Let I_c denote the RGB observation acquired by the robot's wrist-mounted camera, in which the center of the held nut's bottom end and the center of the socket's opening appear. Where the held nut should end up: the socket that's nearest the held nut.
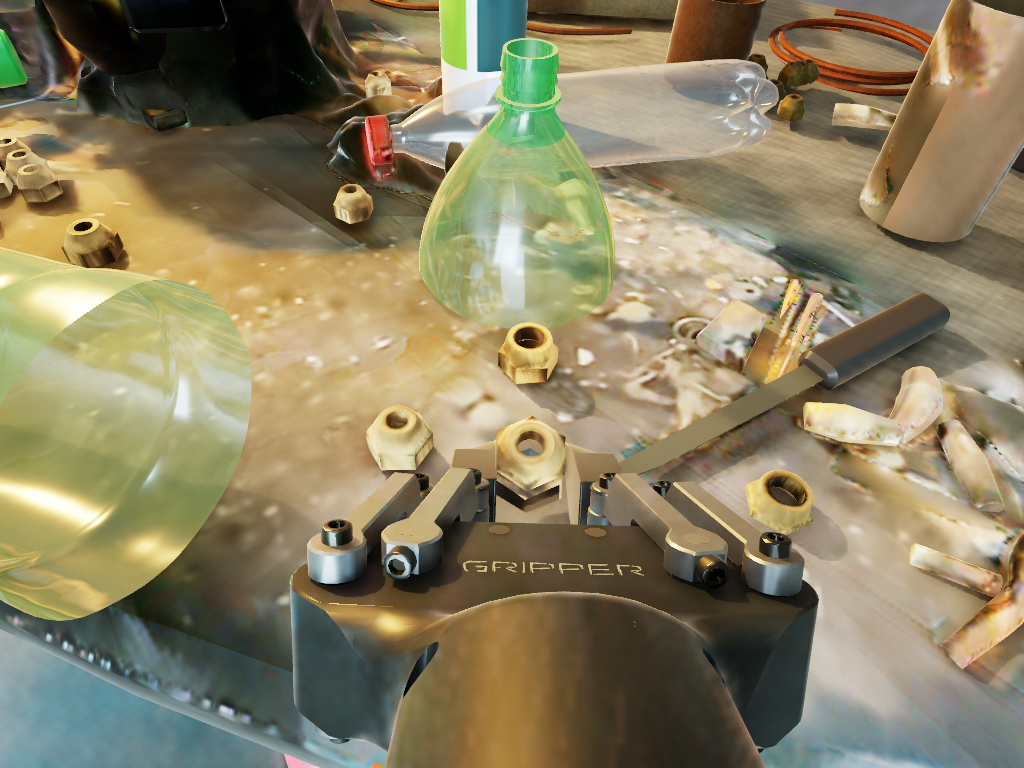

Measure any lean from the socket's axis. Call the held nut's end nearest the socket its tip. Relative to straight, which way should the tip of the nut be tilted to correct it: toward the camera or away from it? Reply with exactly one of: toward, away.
toward

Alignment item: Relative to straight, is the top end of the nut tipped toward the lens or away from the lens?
The top end is tipped 16° toward the lens.

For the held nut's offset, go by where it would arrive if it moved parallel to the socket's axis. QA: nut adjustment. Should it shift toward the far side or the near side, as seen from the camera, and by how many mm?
Far side, 2.9 mm
